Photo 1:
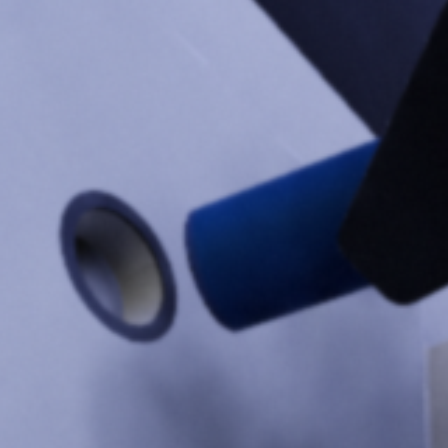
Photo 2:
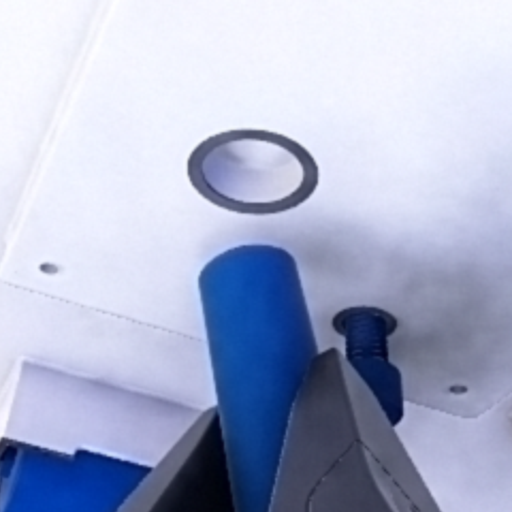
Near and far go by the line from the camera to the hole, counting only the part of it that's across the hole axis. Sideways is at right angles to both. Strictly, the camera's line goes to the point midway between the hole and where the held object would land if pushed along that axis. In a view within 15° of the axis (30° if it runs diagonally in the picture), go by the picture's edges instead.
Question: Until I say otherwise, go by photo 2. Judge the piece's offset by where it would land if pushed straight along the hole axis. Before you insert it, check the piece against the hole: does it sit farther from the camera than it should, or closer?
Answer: Farther
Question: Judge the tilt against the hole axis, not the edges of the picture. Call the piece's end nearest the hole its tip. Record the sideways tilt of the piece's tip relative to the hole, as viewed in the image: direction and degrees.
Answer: Left, 14°
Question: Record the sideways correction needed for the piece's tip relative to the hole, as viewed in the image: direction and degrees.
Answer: Right, 14°
